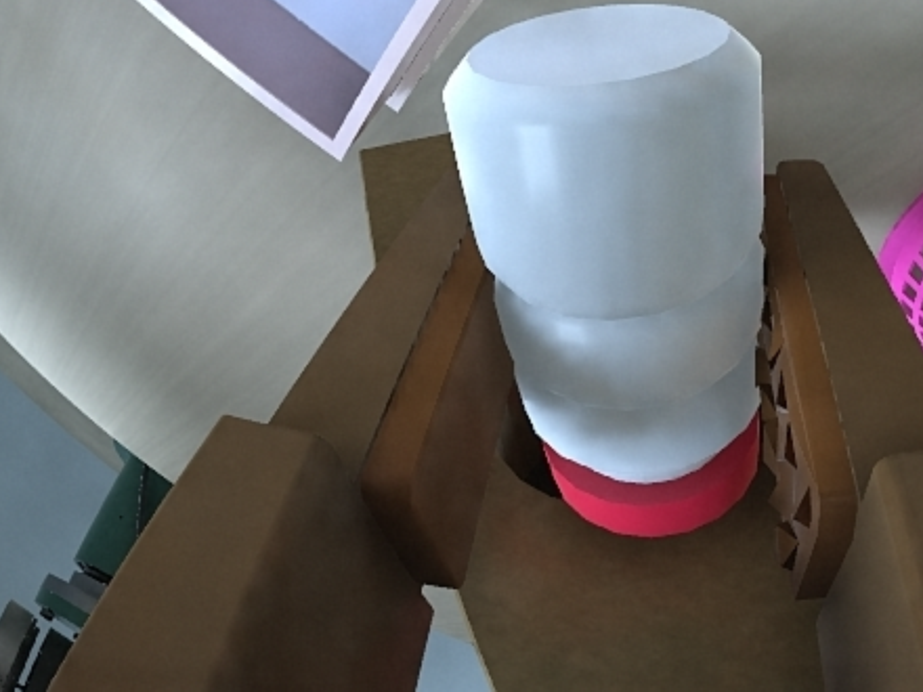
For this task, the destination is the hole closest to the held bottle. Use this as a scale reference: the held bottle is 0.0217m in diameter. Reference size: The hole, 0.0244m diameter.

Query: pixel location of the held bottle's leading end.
x=655, y=457
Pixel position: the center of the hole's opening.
x=595, y=413
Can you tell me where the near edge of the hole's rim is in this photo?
x=596, y=504
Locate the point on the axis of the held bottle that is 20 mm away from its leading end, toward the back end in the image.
x=633, y=314
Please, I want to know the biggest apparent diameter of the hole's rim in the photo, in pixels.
213
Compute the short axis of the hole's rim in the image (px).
167
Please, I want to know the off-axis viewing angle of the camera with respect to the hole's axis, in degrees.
36
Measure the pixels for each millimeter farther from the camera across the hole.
6.8
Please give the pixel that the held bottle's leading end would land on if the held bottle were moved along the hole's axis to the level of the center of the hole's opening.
x=655, y=477
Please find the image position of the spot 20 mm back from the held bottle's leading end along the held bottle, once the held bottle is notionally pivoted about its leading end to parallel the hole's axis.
x=658, y=328
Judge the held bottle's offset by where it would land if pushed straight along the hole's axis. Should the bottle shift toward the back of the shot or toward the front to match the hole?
Toward the back
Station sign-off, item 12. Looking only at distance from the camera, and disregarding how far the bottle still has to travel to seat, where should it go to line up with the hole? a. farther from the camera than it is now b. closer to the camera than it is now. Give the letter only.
a
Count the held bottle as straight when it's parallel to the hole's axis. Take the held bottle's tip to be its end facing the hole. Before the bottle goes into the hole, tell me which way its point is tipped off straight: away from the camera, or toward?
Toward
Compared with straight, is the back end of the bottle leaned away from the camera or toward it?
Away from the camera
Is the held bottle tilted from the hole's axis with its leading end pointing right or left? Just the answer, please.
Right
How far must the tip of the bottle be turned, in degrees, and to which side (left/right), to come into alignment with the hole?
6 degrees, left
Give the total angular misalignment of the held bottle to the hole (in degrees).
8
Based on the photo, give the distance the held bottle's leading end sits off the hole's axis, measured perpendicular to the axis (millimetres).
11.0
